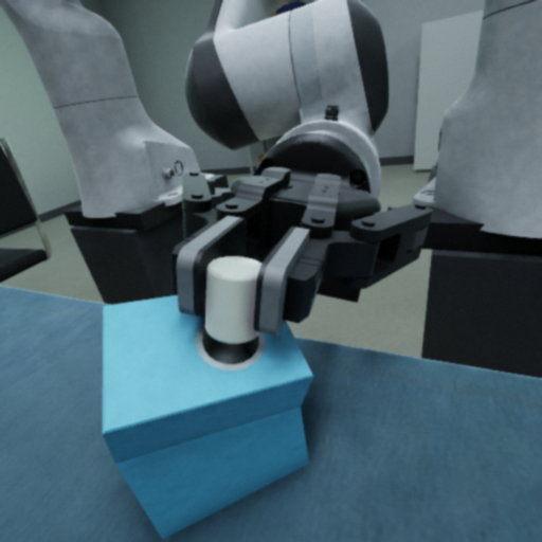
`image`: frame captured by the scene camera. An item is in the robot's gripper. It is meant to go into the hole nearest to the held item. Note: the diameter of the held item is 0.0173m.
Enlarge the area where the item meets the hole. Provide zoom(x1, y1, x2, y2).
zoom(160, 220, 320, 380)
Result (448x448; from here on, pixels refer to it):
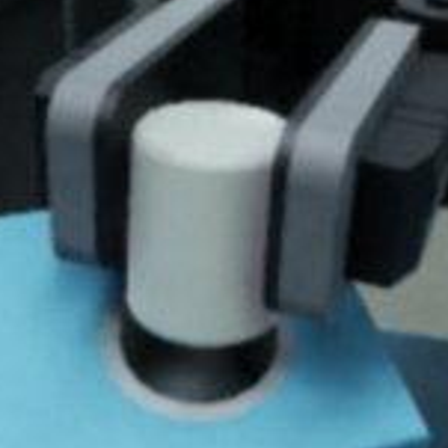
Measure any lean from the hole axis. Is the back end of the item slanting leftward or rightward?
It slants leftward.
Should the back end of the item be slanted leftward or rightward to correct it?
It should be slanted rightward.
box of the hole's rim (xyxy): [119, 274, 277, 404]
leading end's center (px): (206, 305)
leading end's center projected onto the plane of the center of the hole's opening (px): (203, 333)
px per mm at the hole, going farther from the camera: 7.1
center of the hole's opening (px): (200, 335)
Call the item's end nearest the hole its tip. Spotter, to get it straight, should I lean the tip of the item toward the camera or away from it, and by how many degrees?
Away from the camera, 18.8°
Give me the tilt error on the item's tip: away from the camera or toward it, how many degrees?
Toward the camera, 18.8°
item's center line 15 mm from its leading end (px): (214, 184)
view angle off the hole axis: 36.8°
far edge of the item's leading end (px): (211, 266)
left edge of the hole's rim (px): (119, 327)
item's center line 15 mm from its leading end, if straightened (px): (216, 212)
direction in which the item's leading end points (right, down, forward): [-0.10, 0.92, 0.37]
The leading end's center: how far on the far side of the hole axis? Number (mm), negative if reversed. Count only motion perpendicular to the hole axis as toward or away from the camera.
0.3
